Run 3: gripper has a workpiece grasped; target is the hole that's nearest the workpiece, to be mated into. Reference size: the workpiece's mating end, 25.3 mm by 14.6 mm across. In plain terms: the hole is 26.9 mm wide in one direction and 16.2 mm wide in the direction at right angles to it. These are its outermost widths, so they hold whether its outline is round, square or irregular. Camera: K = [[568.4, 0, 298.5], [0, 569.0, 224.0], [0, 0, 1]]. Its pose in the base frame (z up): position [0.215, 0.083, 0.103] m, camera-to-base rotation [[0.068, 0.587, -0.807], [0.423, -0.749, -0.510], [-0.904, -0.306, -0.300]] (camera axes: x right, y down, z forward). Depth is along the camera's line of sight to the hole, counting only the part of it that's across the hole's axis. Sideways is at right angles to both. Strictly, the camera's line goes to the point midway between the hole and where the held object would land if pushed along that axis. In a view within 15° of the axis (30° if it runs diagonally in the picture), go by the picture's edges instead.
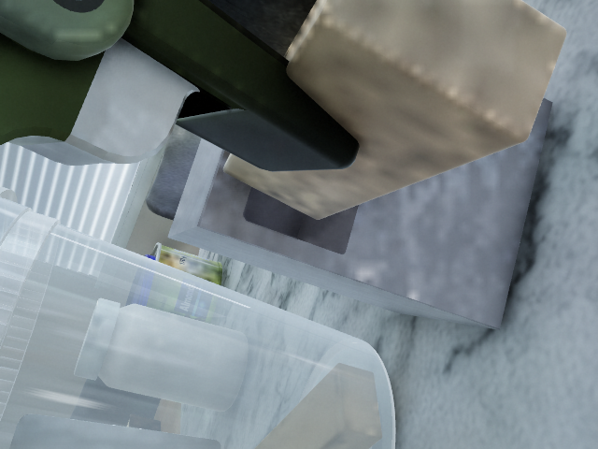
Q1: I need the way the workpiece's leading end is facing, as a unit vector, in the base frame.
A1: [-0.74, -0.67, -0.08]
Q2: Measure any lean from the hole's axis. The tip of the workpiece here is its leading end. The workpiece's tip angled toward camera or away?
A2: away
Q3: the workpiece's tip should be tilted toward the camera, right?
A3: yes
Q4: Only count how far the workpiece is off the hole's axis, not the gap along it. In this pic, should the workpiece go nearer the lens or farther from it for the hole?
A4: Farther
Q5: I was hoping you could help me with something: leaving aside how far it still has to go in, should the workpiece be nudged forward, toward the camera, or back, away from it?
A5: back
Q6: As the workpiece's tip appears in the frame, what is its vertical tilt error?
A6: Tip tilted down
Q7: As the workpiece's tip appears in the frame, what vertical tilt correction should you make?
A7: Tip tilted up
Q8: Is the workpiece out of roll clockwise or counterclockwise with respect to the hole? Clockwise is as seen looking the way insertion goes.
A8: clockwise
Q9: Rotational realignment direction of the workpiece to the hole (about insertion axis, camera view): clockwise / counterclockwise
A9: counterclockwise
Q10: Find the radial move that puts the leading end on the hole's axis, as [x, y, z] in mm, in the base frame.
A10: [3.7, -4.1, -8.2]
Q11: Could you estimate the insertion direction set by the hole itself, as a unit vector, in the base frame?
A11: [-0.74, -0.67, 0.00]
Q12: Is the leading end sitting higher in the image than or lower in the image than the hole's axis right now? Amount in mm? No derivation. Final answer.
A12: higher, 9.4 mm
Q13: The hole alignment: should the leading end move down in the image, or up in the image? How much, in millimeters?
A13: down, 9.4 mm
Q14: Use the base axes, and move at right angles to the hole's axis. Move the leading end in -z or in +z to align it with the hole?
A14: -z
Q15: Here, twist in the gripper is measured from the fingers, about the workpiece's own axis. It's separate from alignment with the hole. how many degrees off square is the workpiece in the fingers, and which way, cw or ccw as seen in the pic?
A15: 7° cw
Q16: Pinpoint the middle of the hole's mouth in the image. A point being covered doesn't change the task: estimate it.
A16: (304, 205)
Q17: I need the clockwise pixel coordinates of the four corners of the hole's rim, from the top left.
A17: (262, 152), (362, 192), (344, 255), (240, 218)
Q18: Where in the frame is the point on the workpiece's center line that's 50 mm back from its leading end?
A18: (364, 106)
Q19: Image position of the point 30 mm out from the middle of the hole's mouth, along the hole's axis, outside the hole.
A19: (359, 189)
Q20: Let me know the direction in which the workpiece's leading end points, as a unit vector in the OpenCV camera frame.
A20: [-0.26, 0.09, 0.96]
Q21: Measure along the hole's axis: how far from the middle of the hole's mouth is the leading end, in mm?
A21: 3.4 mm
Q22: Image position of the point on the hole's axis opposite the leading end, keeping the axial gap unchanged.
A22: (309, 203)
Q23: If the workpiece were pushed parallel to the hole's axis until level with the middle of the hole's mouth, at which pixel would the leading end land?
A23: (278, 171)
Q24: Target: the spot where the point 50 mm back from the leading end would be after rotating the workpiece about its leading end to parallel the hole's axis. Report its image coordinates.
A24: (389, 116)
